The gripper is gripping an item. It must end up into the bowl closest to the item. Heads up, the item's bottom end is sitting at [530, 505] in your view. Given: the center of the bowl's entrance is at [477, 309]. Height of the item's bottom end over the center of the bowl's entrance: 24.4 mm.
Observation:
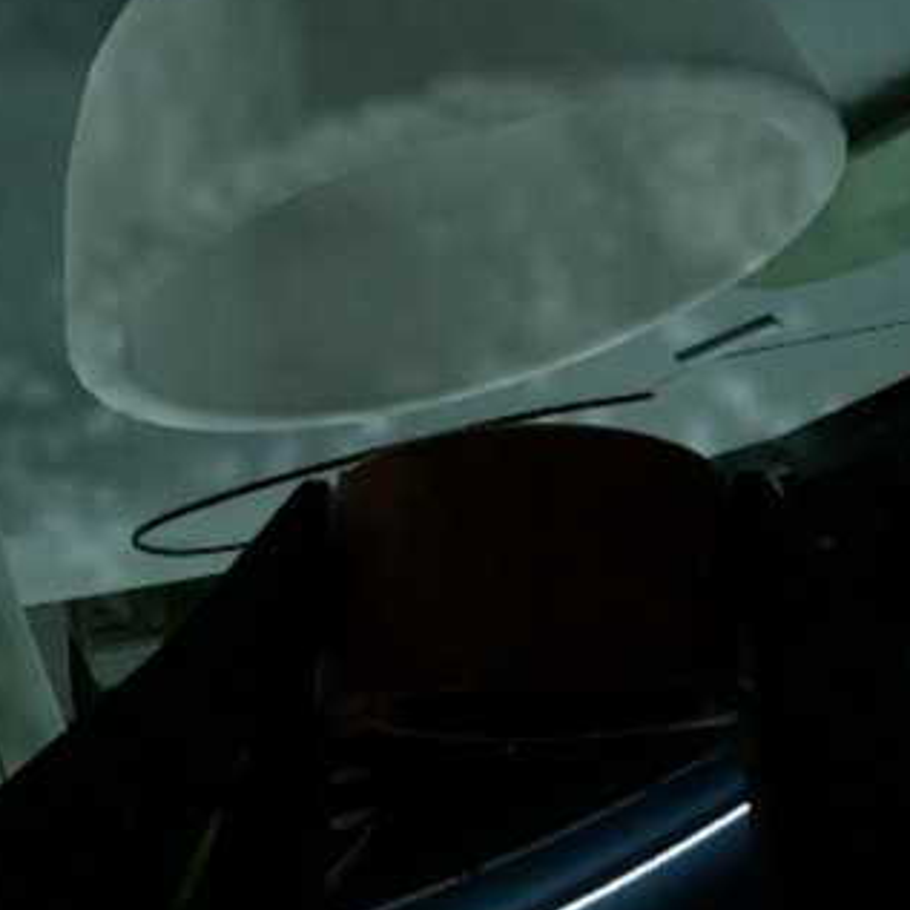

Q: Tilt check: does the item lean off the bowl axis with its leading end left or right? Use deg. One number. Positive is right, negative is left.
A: 15

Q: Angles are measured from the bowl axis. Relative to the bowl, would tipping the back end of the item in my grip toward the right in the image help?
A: Yes

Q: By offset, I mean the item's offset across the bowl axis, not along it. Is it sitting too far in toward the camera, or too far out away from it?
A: Too far out away from it

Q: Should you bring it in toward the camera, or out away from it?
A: In toward the camera

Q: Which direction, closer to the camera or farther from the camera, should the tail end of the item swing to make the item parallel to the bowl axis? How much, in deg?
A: 18° farther

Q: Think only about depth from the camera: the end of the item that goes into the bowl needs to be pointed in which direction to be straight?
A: Toward the camera

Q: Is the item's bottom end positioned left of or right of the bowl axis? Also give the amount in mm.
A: 0.9 mm left

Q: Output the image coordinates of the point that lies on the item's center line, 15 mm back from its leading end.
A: [533, 625]

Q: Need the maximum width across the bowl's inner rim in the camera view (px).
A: 716

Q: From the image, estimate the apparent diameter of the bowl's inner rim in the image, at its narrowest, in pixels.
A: 243

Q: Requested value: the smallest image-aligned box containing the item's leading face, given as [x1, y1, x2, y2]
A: [330, 416, 728, 564]

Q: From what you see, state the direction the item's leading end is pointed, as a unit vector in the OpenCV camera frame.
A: [-0.02, -0.81, 0.59]

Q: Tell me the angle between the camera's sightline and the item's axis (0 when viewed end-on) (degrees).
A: 69

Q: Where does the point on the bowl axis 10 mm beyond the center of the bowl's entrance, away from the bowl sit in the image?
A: [500, 386]

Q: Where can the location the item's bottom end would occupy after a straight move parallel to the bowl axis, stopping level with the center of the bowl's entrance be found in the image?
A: [473, 321]
